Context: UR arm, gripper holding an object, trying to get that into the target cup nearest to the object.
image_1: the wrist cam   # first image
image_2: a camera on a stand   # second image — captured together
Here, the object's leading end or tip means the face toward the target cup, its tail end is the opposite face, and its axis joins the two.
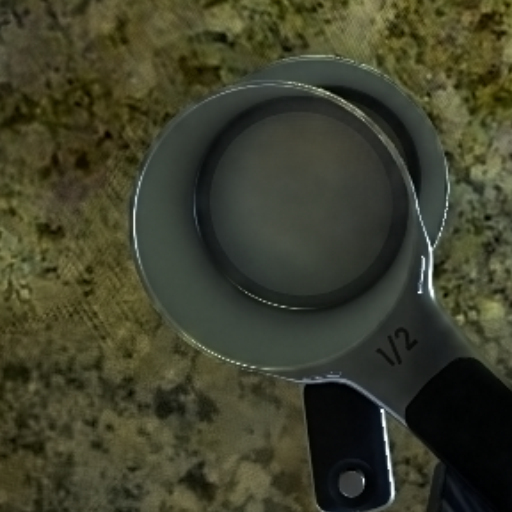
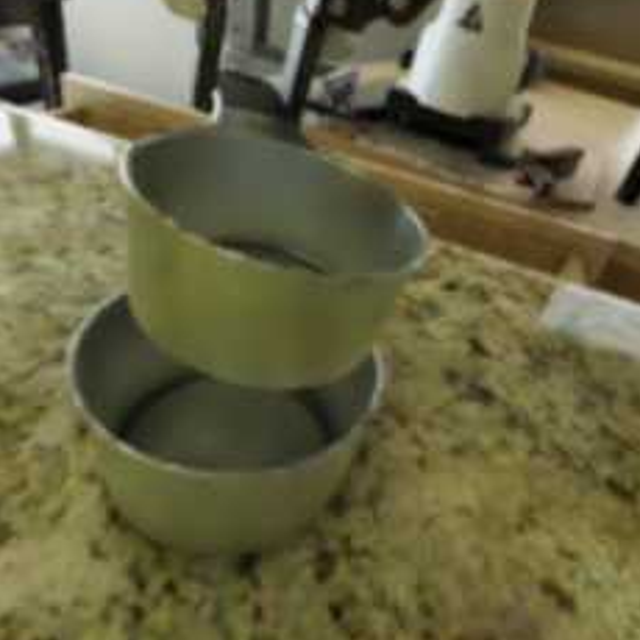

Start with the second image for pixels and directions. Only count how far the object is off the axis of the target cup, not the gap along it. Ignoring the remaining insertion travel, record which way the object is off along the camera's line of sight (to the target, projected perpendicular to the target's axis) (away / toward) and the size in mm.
Away, 1.3 mm

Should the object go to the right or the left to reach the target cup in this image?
The left

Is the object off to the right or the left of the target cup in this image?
The right

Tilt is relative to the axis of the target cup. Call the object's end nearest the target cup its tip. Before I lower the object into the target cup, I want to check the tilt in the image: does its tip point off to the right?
No
